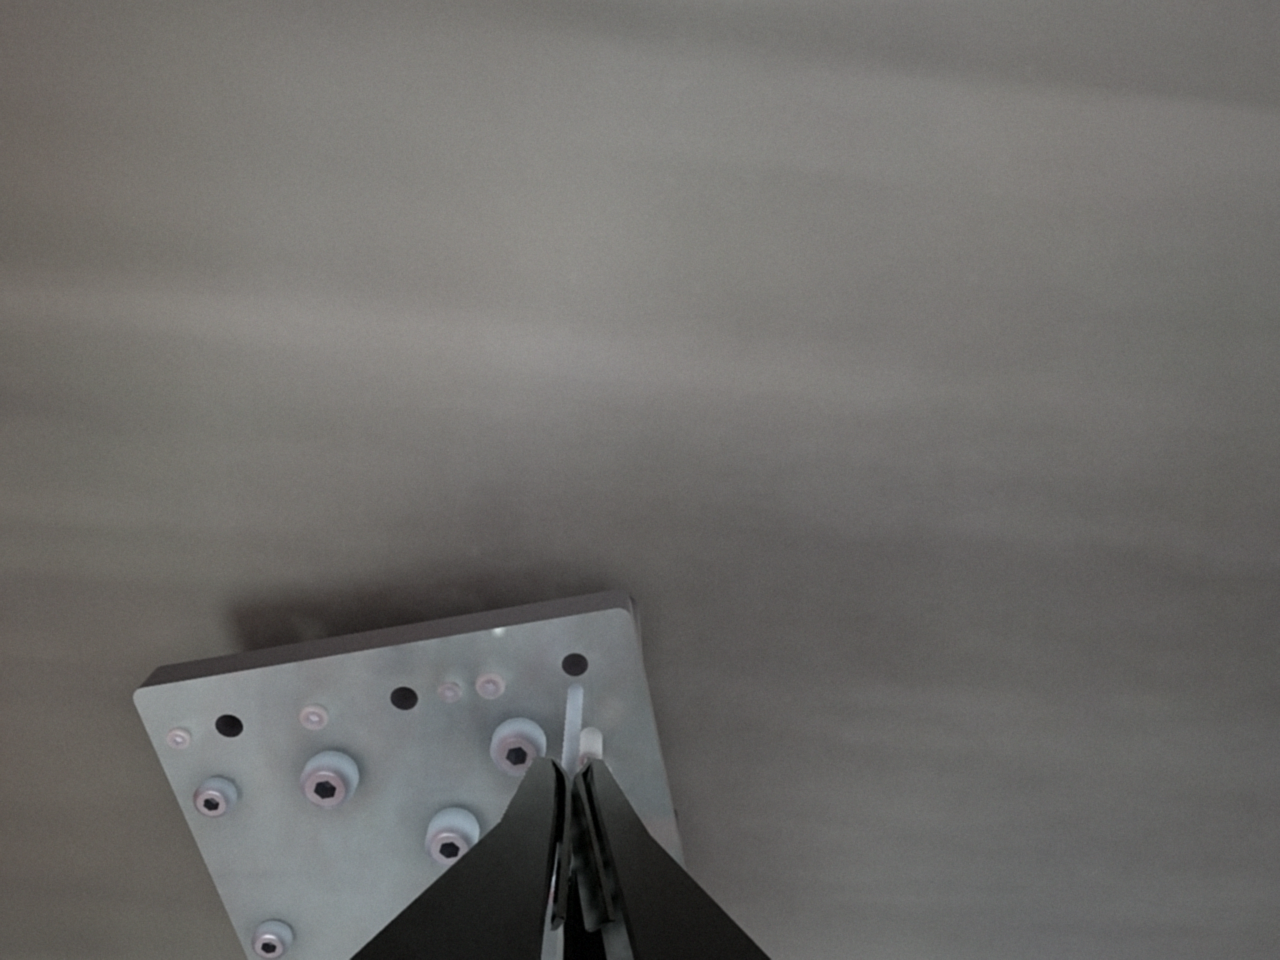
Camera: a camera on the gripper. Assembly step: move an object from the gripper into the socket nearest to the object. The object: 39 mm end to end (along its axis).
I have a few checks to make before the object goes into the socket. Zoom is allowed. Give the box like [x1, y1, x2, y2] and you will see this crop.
[500, 620, 660, 780]
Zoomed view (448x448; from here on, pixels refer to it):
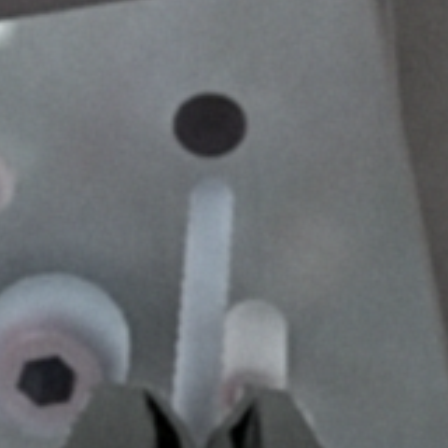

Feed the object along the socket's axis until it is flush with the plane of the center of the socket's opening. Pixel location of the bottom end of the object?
(212, 177)

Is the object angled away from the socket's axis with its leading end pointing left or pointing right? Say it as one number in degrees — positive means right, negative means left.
0.7

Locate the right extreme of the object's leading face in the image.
(233, 194)

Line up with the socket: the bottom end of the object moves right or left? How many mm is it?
0 mm

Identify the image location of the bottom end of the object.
(212, 193)

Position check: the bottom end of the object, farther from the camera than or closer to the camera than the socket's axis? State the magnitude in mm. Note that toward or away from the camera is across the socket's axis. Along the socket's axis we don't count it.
farther, 5 mm

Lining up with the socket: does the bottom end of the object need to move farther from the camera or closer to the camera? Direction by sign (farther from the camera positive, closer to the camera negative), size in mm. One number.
-5

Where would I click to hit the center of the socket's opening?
(210, 125)
